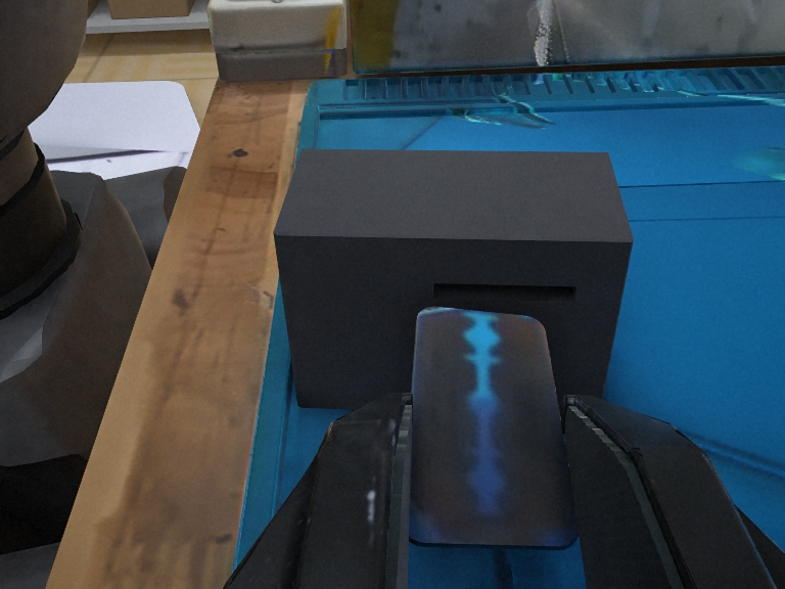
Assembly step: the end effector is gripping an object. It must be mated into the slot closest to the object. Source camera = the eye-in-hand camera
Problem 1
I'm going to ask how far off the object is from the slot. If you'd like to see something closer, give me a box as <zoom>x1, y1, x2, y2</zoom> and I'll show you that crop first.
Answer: <zoom>260, 159, 690, 589</zoom>
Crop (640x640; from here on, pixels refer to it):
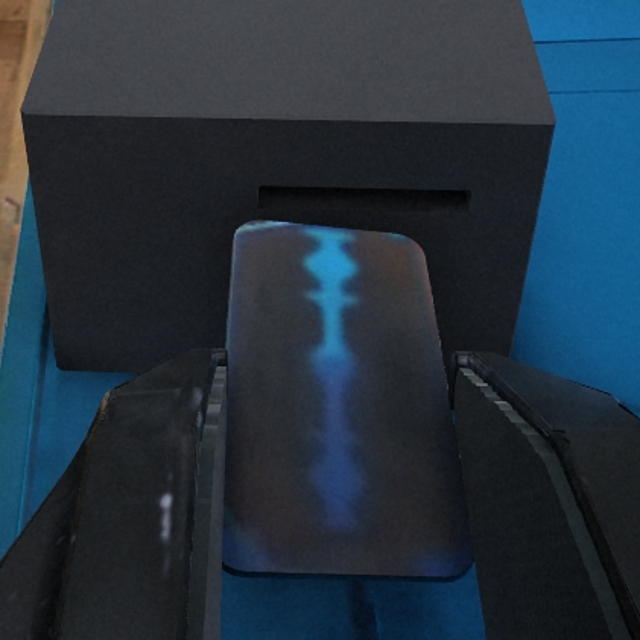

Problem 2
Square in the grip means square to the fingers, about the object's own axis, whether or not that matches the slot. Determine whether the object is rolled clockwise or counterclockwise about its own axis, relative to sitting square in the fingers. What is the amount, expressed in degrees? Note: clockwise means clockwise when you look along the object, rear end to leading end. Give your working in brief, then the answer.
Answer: Across its leading end, its midline runs from [239, 218] to [418, 238]
Square in the fingers, that would run from [239, 226] to [420, 230]
So it's rolled about 7° clockwise
Answer: Clockwise, 7 degrees

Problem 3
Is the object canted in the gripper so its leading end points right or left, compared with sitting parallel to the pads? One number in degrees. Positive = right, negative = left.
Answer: 2

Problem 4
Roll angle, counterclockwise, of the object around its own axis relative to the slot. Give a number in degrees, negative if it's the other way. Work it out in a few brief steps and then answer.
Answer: Across its leading end, its midline runs from [239, 218] to [418, 238]
Matched to the slot, that would run from [239, 226] to [420, 229]
So it's rolled about 8° clockwise
Answer: -8

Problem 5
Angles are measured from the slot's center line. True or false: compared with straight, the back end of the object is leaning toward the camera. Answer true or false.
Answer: false

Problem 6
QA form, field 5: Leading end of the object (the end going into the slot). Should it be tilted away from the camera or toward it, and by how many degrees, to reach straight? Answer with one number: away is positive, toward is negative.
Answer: 7°

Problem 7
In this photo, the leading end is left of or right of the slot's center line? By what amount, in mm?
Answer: Left, 3.9 mm

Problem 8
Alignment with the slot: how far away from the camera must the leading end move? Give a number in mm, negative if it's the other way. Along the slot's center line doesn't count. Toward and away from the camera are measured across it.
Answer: 2.8

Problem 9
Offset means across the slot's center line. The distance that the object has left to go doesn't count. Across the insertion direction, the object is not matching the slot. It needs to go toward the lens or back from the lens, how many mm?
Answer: Back from the lens, 2.8 mm.
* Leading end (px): [329, 228]
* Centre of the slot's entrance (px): [363, 199]
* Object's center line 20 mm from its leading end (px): [334, 378]
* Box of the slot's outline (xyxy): [257, 185, 472, 213]
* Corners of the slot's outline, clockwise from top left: [257, 185], [472, 190], [468, 213], [257, 207]
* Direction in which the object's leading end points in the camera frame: [0.06, -0.70, 0.71]
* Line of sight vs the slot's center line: 38 degrees
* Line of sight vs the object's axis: 46 degrees
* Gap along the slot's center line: 8.5 mm
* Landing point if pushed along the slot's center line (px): [328, 181]
